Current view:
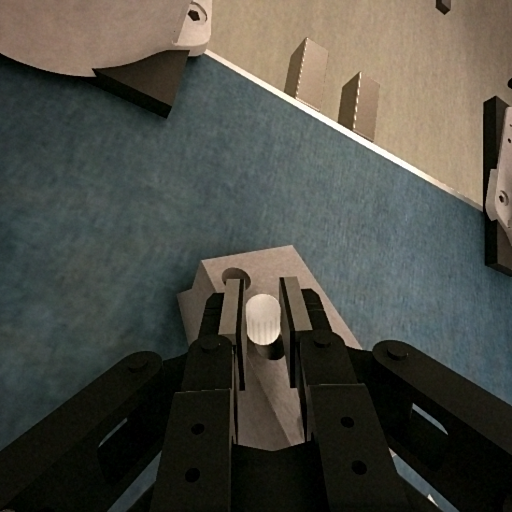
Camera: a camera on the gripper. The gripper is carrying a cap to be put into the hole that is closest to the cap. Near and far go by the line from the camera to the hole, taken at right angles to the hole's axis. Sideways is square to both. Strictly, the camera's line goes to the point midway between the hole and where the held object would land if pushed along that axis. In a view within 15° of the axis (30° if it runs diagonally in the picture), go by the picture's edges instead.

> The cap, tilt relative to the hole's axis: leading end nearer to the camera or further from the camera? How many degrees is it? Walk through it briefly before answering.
Leading end at (263, 331)
10 mm back along its center line: (262, 318)
If it were straight, that would be at (271, 318)
The difference has a component of 3.6 px nearer to the camera
At about 1.99 px/mm, that's 3.6 / 1.99 = 1.8 mm
Its rear end leans asin(1.8 / 10) = 10° that way, so its leading end points further from the camera
Answer: further, 10 degrees
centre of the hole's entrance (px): (271, 344)
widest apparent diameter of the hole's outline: 35 px
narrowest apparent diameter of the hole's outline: 28 px
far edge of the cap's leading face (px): (270, 319)
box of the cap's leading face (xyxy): [247, 317, 279, 346]
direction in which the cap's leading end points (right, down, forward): [0.03, 0.67, 0.74]
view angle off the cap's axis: 30 degrees
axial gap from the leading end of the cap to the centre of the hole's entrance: 4.3 mm
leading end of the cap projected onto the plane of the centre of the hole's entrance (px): (260, 336)
